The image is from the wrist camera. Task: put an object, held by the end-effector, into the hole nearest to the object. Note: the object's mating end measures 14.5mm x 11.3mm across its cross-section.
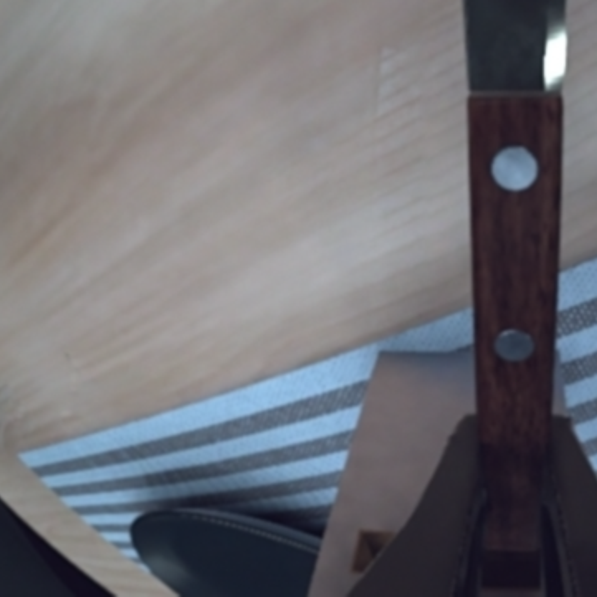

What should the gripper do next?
Turn the object 3 degrees anticlockwise, as seen from its tail end. Shift the object 2.7 mm nearer to the camera. Then push it straight in.

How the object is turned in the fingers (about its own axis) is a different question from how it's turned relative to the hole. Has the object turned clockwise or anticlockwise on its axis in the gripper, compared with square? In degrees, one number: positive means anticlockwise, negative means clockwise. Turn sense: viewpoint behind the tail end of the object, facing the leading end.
-2
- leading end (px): (512, 534)
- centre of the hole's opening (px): (513, 557)
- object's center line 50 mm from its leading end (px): (515, 385)
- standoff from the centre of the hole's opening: 7.4 mm
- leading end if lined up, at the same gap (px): (512, 543)
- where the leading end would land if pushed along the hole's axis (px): (512, 548)
